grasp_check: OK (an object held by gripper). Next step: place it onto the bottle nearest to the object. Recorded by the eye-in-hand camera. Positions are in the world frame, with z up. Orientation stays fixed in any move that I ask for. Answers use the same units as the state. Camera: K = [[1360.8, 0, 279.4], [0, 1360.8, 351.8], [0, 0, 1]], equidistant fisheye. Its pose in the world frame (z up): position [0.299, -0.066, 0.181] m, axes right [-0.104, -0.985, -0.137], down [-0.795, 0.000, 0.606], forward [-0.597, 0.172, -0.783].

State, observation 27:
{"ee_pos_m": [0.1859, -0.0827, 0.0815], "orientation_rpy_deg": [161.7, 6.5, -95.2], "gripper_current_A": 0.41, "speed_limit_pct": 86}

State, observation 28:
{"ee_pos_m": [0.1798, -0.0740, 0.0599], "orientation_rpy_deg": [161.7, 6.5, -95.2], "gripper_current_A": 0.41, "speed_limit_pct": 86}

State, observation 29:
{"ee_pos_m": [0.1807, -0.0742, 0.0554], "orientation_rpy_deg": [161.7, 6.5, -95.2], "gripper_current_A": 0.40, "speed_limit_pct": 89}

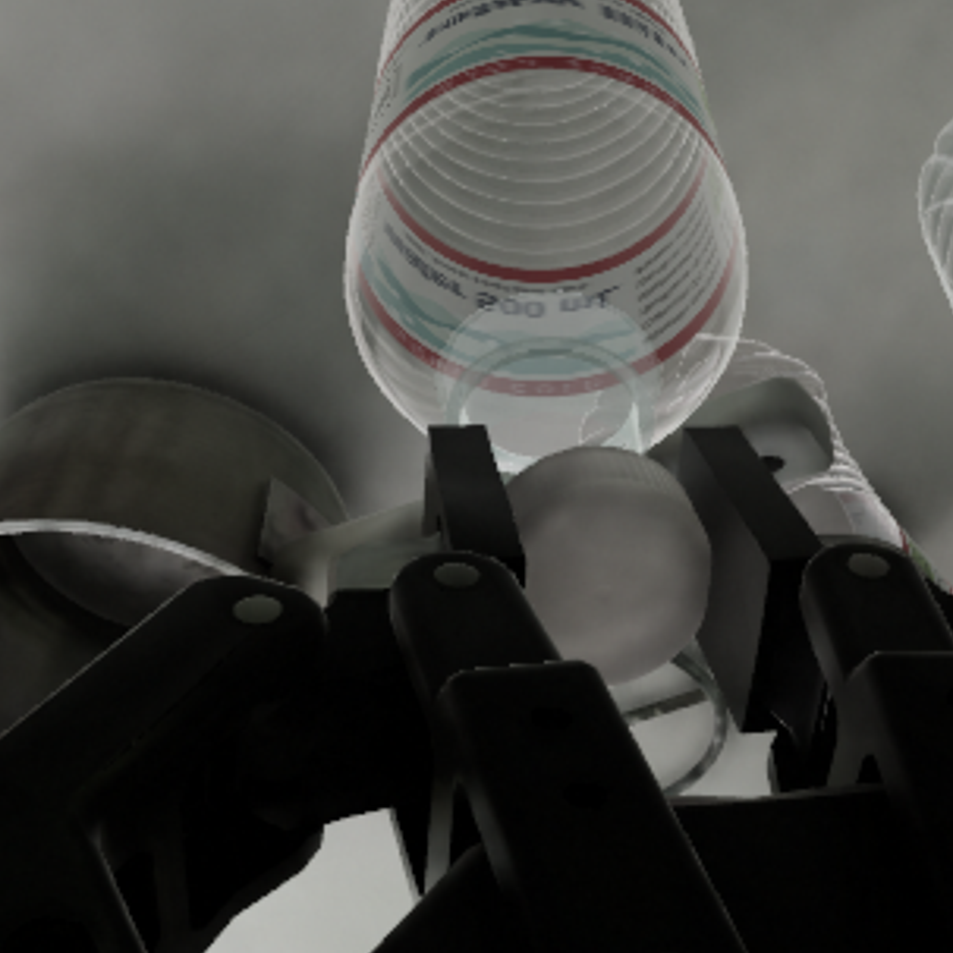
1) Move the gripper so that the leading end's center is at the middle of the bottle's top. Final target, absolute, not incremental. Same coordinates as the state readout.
[0.1814, -0.0698, 0.0333]
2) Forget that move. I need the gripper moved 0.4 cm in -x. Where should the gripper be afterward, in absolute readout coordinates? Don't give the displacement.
[0.1767, -0.0742, 0.0554]
